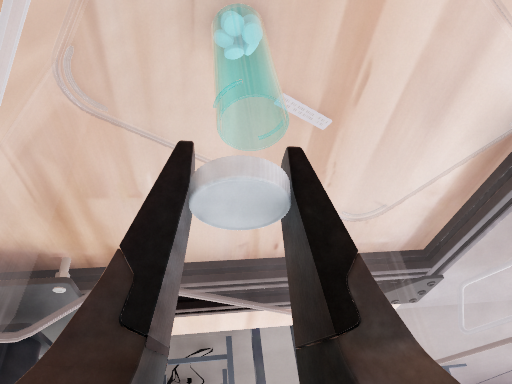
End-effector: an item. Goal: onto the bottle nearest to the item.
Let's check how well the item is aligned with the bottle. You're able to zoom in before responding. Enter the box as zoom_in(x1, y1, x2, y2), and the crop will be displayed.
zoom_in(120, 40, 350, 270)
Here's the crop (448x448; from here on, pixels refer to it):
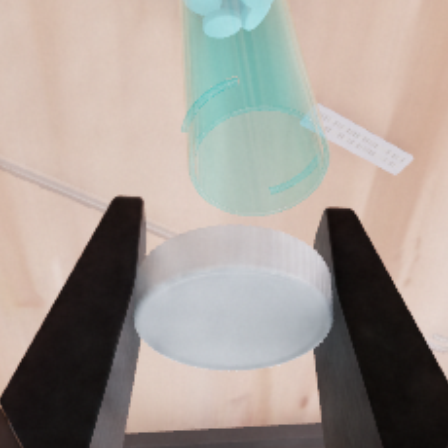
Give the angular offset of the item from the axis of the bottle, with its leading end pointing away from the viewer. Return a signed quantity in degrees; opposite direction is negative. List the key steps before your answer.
If it were straight, the item would be seen about 50° from end-on
It's seen about 55° from end-on
Its rear end leans 55 - 50 = 5° away from the viewer, so its leading end points toward the viewer
Answer: -5
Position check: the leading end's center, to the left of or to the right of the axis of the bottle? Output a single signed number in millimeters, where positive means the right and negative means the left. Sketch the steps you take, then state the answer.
Leading end at [233, 284], bottle at [259, 165]
Gap along the axis ≈ 24.6 mm
Pushed straight on, it lands at [220, 166]
Its miss has a component of 39.0 px to the left
Scale that way ≈ 6.28 px/mm
Offset = 39.0 / 6.28 = 6.2 mm
Answer: -6.2
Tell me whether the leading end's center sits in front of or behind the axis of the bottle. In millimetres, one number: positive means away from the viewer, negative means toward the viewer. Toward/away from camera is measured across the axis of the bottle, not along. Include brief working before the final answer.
Leading end at [233, 284], bottle at [259, 165]
Gap along the axis ≈ 24.6 mm
Pushed straight on, it lands at [220, 166]
Its miss has a component of 5.0 px toward the viewer
Scale that way ≈ 4.86 px/mm
Offset = 5.0 / 4.86 = 1.0 mm
Answer: -1.0
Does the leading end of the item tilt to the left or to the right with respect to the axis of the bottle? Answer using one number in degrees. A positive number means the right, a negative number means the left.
5
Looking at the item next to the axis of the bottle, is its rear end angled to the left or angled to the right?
Left
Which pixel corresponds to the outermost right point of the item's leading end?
[330, 278]
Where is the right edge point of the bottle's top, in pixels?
[330, 156]
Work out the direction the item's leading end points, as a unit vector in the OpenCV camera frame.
[-0.03, -0.83, 0.56]
